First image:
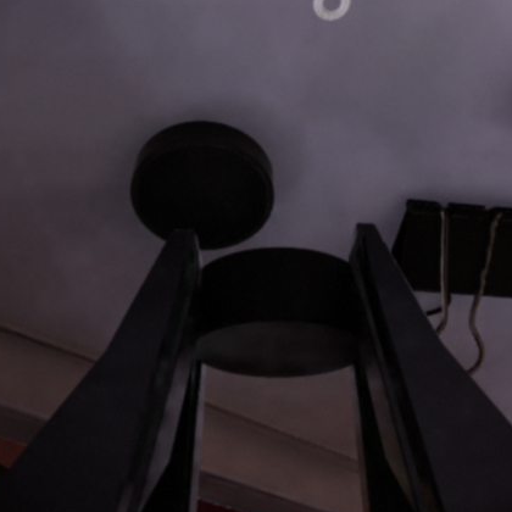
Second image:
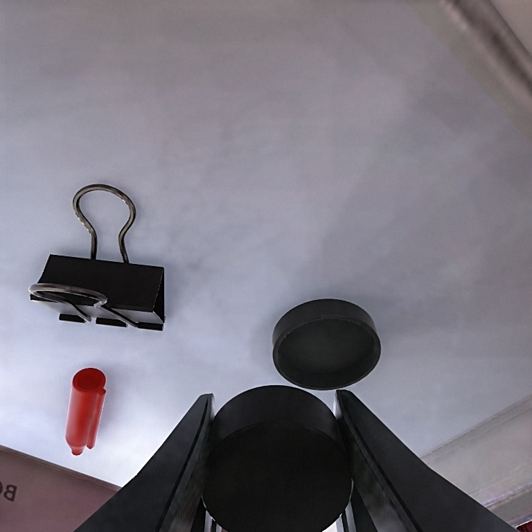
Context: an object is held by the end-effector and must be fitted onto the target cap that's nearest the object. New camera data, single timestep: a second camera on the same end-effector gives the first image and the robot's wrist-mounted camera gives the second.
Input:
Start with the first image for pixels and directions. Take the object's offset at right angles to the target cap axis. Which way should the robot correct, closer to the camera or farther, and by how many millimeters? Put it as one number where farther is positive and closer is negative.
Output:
+1.5 mm
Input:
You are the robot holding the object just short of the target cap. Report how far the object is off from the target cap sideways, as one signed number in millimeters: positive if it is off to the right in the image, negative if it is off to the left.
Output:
+15.5 mm
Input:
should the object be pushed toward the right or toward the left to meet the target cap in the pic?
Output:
toward the left
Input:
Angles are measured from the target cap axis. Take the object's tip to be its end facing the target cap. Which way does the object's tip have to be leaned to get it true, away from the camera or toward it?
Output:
Away
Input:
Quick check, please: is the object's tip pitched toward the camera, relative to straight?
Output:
Yes
